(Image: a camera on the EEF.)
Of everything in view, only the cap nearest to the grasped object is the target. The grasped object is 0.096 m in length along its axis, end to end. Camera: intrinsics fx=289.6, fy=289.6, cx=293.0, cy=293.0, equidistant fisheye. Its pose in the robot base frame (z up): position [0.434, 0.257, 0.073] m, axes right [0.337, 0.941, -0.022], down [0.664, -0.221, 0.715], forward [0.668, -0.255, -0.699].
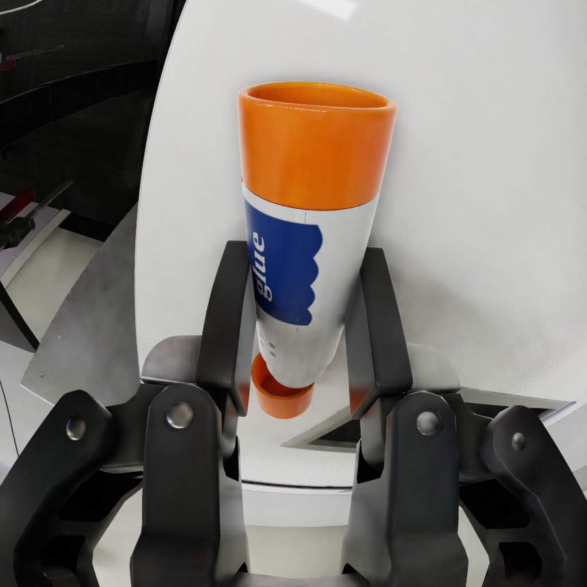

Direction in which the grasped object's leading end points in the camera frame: [-0.03, 0.65, 0.76]
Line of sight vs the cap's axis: 29 deg
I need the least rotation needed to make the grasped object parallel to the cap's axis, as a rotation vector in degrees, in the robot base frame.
[-1, -4, 1]
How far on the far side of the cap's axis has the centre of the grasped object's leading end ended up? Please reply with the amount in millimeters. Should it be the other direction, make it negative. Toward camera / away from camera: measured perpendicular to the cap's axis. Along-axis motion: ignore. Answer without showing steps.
0.3
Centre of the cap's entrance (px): (283, 369)
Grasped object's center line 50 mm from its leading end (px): (303, 276)
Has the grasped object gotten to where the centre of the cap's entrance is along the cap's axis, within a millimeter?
No
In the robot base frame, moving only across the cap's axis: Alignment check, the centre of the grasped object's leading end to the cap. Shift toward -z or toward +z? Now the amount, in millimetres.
+z, 0.3 mm
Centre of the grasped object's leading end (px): (295, 363)
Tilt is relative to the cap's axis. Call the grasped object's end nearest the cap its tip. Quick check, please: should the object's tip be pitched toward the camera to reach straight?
Yes
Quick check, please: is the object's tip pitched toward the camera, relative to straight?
No
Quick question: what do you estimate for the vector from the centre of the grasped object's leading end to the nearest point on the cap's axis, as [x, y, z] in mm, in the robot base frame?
[-1.7, -4.6, 0.3]
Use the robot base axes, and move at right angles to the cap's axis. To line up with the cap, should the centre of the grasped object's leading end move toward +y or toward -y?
-y
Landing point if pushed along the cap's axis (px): (295, 369)
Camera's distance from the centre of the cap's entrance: 12.0 cm
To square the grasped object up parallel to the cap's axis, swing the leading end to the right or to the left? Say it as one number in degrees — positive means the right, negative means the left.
1
